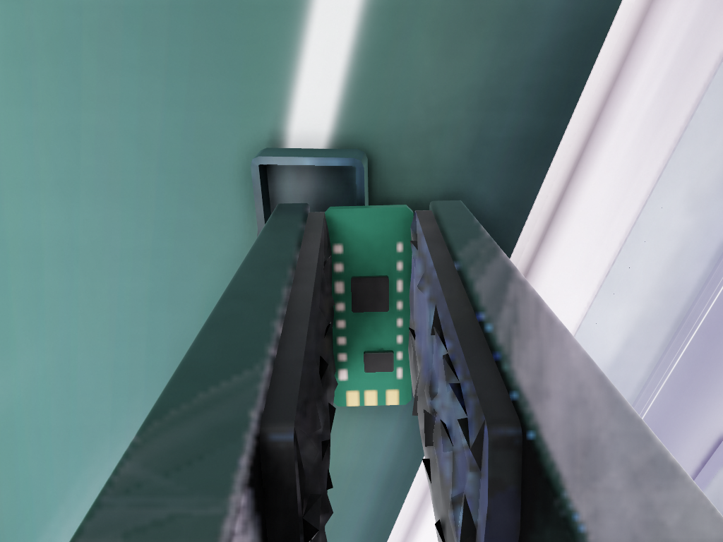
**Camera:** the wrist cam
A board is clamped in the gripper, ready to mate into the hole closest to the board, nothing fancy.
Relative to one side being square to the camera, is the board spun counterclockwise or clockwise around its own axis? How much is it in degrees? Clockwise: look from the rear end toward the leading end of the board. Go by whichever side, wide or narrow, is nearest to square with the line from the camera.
Clockwise, 2 deg

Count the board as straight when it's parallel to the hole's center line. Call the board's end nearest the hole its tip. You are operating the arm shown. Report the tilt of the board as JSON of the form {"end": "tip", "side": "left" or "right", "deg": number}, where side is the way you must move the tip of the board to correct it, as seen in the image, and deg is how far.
{"end": "tip", "side": "right", "deg": 6}

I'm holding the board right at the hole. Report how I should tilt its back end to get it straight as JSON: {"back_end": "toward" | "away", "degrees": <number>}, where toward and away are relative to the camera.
{"back_end": "away", "degrees": 9}

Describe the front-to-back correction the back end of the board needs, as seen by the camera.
Leaning away from the camera

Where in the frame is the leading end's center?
(370, 309)

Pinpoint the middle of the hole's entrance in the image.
(313, 269)

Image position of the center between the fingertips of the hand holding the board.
(370, 296)

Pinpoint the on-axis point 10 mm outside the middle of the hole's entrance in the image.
(298, 305)

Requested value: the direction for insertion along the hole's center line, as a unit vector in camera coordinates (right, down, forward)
[0.13, -0.47, 0.87]

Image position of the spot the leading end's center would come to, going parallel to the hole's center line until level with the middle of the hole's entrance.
(375, 284)

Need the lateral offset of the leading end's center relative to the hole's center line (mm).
9.1 mm
